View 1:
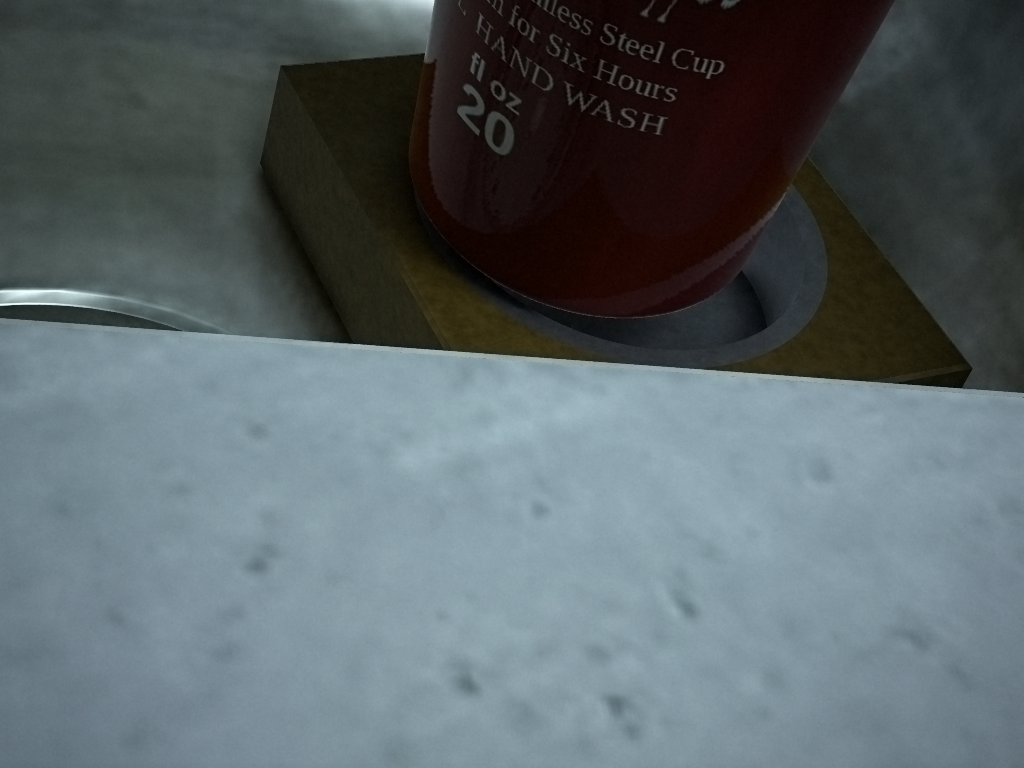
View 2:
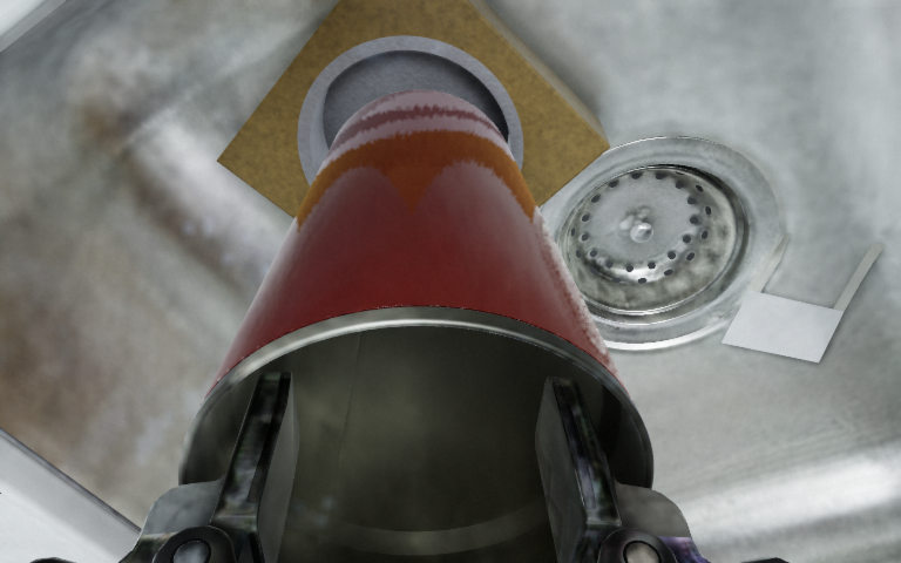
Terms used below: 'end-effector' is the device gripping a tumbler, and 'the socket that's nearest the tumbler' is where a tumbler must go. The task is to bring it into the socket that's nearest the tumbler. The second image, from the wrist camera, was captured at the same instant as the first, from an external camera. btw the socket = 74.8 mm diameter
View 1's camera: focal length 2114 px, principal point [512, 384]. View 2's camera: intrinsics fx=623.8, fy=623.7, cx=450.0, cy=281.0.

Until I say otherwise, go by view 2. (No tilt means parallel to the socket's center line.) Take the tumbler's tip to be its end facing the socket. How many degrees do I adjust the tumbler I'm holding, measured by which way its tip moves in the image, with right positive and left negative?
4°
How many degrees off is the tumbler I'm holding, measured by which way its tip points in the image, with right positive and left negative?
-4°
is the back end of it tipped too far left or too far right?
right
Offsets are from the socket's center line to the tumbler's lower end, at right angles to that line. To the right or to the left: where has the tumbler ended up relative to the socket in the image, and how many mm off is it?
To the right, 5.9 mm
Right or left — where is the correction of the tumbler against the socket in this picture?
Left
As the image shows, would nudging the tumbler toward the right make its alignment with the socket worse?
Yes
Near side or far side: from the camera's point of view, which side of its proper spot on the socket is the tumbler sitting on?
Far side
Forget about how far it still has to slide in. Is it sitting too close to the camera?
No
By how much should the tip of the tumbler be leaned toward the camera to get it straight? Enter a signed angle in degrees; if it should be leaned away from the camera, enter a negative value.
2°
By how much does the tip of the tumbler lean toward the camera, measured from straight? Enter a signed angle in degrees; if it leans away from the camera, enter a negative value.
-2°
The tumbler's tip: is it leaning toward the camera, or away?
away
